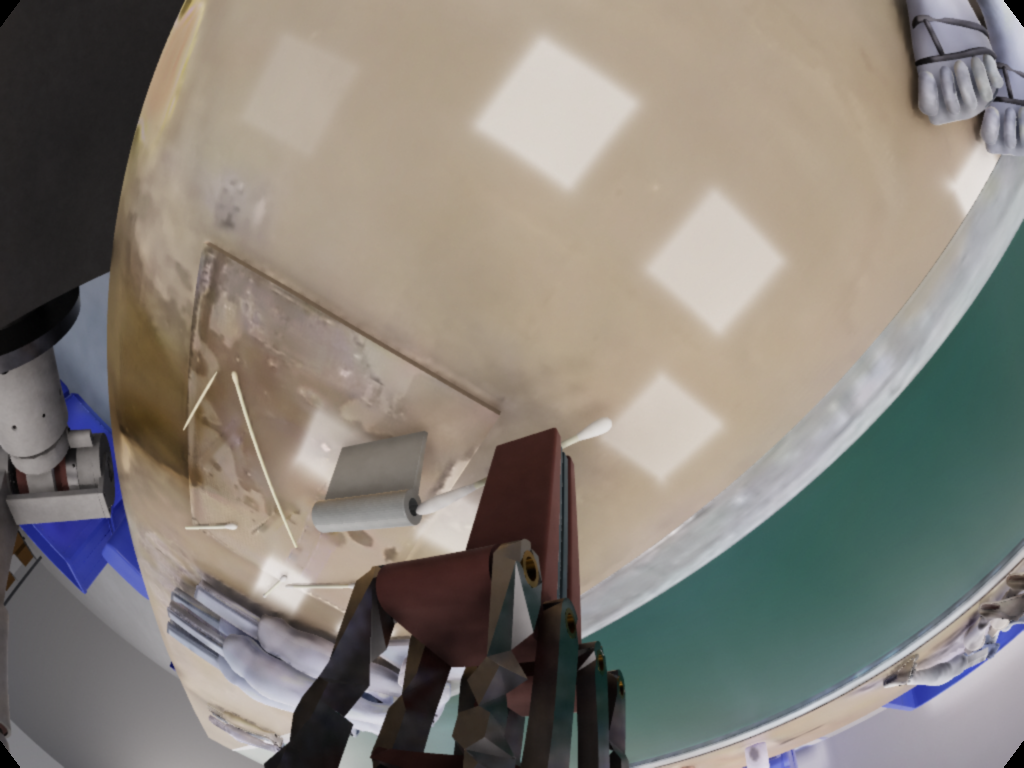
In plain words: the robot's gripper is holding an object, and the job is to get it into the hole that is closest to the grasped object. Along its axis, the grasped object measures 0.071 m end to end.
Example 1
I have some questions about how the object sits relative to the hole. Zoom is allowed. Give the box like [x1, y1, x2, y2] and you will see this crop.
[380, 440, 500, 560]
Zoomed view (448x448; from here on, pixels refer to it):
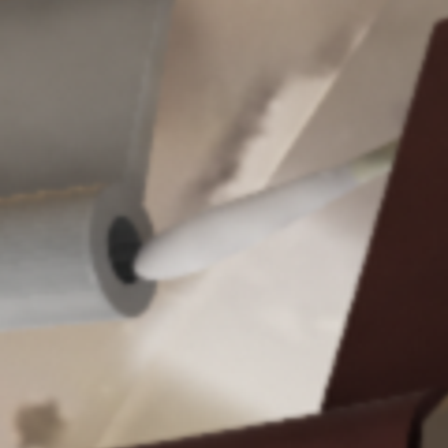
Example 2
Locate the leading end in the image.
(136, 269)
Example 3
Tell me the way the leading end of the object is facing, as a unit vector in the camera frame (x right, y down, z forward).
[-0.90, 0.44, 0.04]
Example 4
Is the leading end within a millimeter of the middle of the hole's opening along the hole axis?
Yes
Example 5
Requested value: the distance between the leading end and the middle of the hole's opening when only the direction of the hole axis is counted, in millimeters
0.3 mm
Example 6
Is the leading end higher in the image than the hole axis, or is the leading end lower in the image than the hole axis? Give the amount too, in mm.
Lower, 1.8 mm
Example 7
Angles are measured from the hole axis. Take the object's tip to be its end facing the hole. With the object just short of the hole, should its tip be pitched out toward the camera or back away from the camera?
Back away from the camera
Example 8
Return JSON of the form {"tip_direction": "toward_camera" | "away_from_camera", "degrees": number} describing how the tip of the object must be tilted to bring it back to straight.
{"tip_direction": "away_from_camera", "degrees": 7.3}
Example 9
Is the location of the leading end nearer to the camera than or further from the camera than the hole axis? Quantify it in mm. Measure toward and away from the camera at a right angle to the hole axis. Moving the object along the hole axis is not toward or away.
Further, 0.8 mm
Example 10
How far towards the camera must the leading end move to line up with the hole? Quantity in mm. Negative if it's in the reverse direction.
0.8
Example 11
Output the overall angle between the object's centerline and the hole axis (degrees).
17.0°
